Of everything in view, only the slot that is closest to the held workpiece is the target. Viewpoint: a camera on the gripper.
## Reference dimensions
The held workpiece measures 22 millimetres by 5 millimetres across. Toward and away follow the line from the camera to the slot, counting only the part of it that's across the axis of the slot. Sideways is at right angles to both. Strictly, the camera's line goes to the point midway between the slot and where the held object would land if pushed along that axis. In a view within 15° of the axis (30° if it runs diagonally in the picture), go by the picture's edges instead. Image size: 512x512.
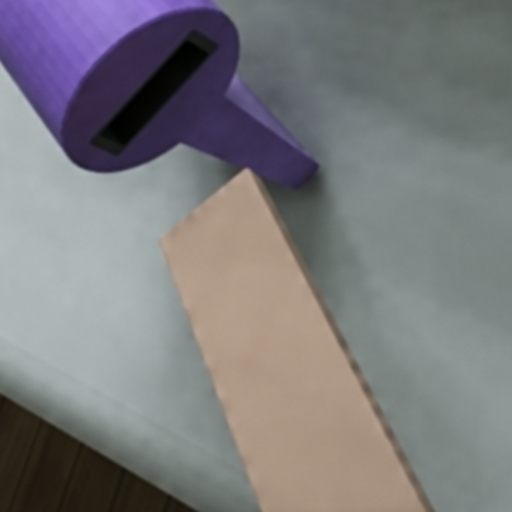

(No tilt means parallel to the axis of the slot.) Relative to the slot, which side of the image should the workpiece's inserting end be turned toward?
Left

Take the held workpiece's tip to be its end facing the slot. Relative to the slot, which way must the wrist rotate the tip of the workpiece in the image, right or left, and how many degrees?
Left, 10.0 degrees

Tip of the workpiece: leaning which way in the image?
Right

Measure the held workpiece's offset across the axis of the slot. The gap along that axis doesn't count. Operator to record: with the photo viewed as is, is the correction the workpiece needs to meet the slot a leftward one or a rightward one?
Rightward

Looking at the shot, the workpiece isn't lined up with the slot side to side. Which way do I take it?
Right

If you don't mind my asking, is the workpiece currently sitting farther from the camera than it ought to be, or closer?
closer

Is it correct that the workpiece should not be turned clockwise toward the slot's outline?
Yes

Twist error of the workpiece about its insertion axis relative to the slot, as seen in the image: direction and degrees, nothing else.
clockwise 4.1°

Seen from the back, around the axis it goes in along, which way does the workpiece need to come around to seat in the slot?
Counterclockwise

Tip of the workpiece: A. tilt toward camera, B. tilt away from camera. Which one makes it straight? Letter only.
A
